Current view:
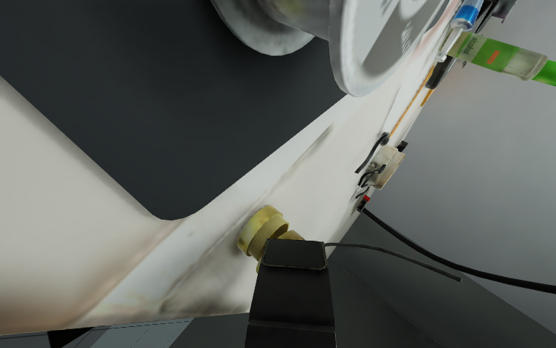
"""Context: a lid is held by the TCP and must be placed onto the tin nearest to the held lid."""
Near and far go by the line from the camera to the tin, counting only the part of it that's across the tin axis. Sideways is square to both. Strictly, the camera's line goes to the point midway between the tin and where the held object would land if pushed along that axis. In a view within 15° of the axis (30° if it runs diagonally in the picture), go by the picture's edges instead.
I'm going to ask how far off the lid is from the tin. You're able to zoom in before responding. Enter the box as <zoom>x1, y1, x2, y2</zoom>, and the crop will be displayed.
<zoom>240, 180, 340, 280</zoom>
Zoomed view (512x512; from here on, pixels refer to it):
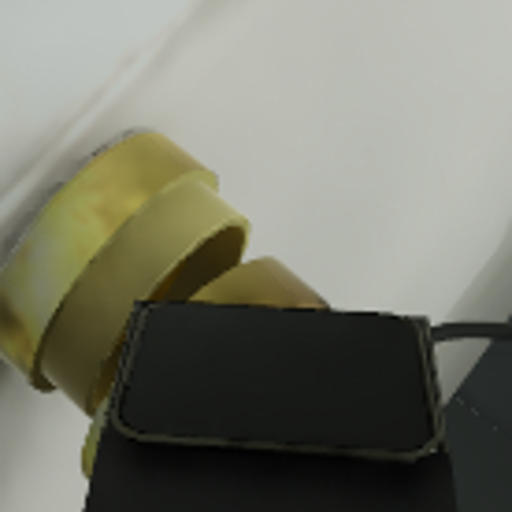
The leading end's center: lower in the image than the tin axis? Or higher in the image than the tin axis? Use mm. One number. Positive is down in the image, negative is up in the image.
+3.0
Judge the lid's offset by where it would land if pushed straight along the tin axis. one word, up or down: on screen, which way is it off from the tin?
down
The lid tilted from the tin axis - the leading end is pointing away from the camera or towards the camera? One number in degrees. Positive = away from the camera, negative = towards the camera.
+7.3
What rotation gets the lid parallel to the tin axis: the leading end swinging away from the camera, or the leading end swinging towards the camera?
towards
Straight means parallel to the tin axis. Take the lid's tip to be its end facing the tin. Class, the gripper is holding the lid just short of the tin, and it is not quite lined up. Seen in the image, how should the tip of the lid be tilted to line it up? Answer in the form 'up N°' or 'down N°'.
down 3.5°
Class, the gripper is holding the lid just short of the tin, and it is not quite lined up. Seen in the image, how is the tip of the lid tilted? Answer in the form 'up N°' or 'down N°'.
up 3.5°
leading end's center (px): (190, 371)
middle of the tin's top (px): (173, 318)
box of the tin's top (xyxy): [86, 217, 252, 419]
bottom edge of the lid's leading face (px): (91, 483)
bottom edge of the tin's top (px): (91, 420)
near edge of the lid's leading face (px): (150, 336)
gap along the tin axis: 5.0 mm
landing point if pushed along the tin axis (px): (155, 340)
